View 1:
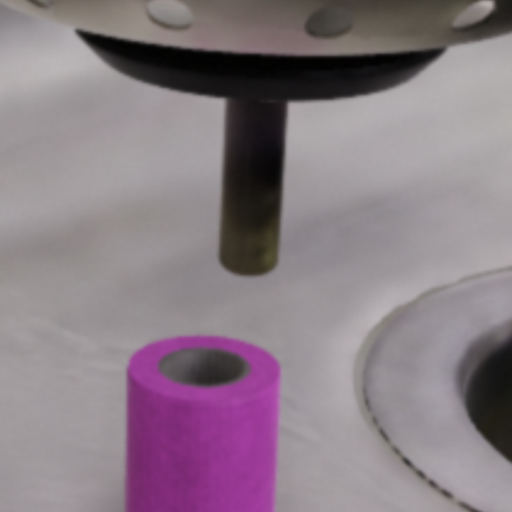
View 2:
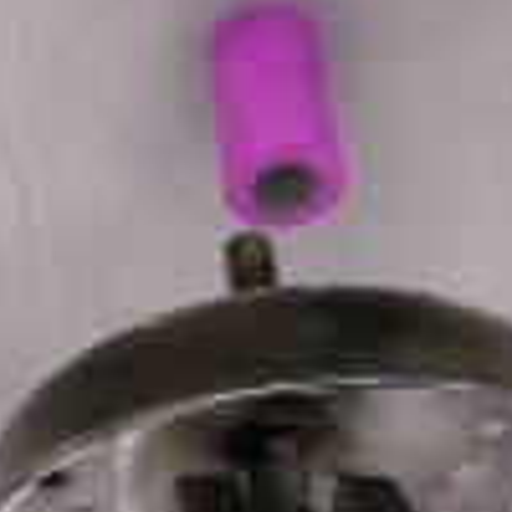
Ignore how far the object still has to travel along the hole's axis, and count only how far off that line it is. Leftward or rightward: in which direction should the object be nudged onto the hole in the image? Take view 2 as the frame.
Rightward

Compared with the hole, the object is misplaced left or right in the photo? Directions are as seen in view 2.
Left

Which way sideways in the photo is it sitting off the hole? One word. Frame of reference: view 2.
left

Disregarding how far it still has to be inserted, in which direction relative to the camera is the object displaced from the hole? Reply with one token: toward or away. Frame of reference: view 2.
toward

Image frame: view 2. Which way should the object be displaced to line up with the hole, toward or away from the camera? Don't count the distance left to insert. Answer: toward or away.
away

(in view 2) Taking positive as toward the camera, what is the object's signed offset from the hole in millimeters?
+1.7 mm
